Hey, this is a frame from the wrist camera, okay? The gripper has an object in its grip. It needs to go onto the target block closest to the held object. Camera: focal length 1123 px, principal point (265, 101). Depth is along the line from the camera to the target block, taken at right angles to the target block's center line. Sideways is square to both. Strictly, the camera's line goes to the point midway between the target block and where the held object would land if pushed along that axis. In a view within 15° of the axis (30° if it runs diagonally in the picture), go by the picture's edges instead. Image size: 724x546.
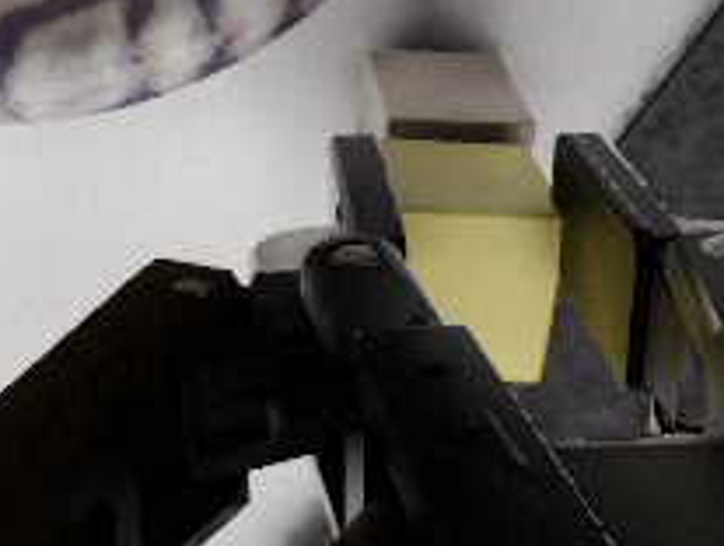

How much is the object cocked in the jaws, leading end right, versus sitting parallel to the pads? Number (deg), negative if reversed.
0

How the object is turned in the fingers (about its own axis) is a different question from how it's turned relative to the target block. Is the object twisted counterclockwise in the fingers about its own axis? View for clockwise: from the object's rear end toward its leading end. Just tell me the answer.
No

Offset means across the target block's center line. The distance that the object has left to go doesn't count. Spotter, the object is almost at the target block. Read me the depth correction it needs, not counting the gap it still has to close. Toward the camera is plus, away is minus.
+3.1 mm

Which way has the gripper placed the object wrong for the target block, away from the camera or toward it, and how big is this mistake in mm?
Away from the camera, 3.1 mm.

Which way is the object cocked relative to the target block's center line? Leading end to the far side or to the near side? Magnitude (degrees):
8° to the far side

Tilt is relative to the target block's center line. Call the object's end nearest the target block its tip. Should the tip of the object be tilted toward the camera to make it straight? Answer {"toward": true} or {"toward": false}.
{"toward": true}
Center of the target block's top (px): (454, 174)
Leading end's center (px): (434, 217)
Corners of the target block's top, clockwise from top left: (387, 117), (539, 123), (516, 228), (371, 224)
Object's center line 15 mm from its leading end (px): (450, 257)
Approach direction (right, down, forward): [-0.08, -0.46, 0.89]
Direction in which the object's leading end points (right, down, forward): [-0.03, -0.34, 0.94]
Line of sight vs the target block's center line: 34°
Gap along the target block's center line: 5.4 mm
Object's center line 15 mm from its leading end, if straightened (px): (454, 267)
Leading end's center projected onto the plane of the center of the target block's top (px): (428, 201)
